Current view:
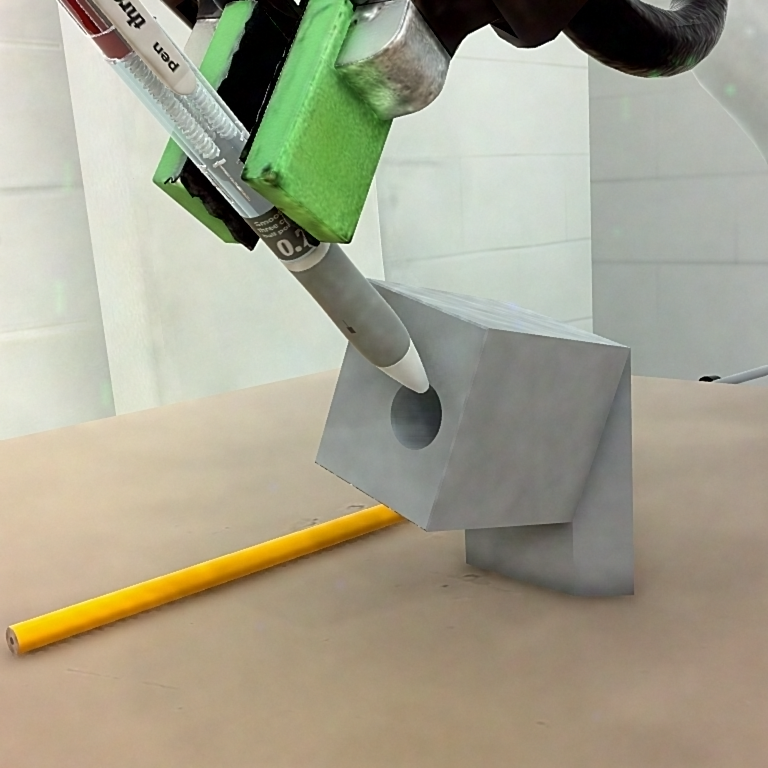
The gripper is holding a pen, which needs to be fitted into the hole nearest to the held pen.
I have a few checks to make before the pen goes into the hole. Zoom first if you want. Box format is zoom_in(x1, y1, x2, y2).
zoom_in(290, 290, 530, 530)
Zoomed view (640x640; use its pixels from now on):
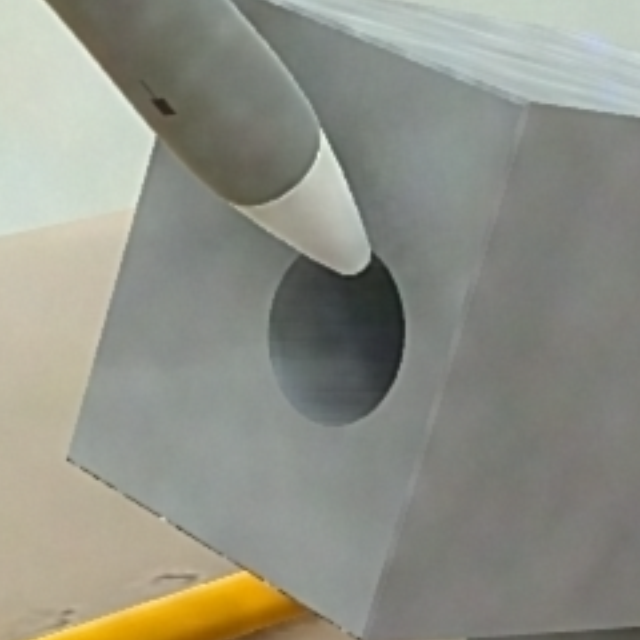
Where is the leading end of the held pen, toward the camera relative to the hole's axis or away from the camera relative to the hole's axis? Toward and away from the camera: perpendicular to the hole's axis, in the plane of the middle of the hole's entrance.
toward
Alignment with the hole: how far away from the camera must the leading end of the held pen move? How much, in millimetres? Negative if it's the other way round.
3.9
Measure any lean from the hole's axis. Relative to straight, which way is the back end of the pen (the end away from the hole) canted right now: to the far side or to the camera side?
Camera side
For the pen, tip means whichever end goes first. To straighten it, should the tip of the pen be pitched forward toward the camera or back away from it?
The tip should be pitched forward toward the camera.
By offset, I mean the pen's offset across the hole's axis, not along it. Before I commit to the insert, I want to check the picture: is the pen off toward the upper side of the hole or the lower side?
It's off toward the upper side in the picture.
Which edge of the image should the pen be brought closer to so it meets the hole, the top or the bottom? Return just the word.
bottom
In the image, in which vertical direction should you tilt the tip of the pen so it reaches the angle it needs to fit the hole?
Up
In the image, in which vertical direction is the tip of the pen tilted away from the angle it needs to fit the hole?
Down
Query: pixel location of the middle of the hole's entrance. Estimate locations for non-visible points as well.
(335, 332)
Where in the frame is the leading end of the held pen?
(353, 259)
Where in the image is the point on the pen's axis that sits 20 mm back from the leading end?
(242, 127)
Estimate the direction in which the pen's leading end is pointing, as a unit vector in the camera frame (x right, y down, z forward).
[0.46, 0.52, 0.72]
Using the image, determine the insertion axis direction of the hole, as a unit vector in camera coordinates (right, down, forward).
[0.70, 0.05, 0.71]
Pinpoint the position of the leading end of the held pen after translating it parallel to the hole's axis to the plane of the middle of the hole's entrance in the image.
(373, 260)
